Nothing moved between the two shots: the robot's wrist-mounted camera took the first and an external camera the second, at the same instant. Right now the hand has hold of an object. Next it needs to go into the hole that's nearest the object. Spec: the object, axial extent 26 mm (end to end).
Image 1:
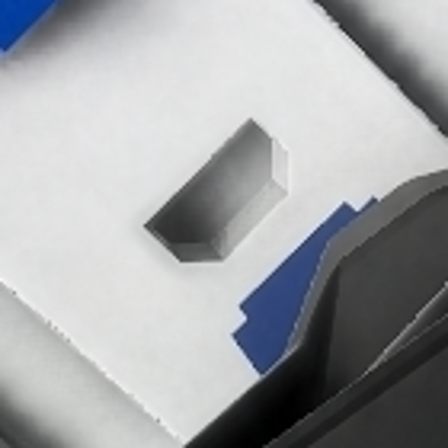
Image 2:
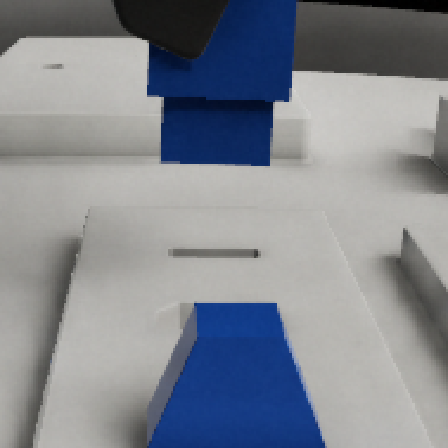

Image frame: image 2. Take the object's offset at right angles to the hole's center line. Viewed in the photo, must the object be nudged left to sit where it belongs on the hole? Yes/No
No
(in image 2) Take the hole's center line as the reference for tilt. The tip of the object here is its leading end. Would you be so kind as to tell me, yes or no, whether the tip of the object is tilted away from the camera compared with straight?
No
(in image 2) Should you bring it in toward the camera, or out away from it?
In toward the camera
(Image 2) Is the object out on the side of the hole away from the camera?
Yes
